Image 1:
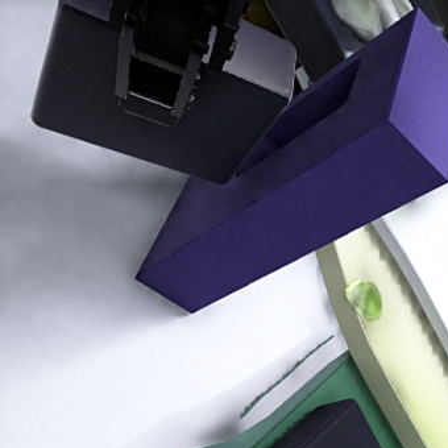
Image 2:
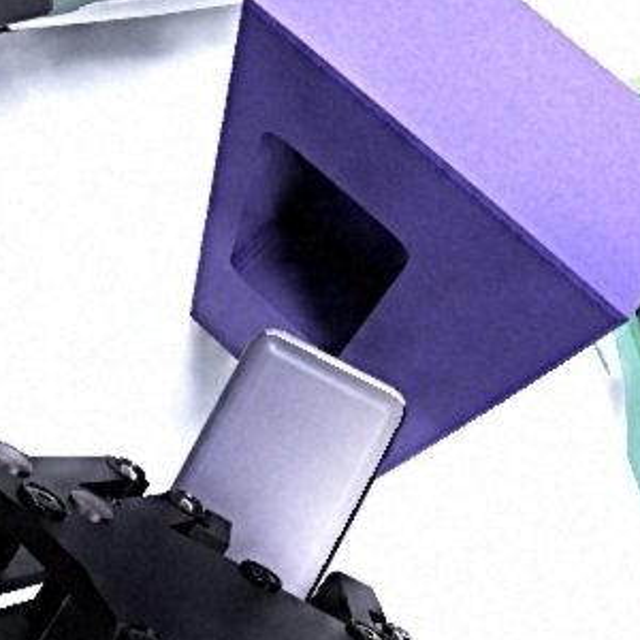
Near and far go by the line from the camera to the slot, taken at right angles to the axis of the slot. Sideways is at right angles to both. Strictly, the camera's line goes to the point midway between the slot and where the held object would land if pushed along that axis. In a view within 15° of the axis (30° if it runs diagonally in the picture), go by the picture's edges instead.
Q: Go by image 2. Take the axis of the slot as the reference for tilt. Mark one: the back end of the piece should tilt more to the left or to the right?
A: left

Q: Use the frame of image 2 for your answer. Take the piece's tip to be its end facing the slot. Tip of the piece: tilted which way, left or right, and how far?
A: 16° to the left

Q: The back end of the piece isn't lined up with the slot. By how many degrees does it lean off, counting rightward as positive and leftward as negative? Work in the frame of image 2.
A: +16°

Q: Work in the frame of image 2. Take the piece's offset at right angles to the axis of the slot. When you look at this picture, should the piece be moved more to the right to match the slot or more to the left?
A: left

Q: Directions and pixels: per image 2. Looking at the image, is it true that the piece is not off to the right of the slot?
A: No

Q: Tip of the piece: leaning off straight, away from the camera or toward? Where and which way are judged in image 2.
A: Toward
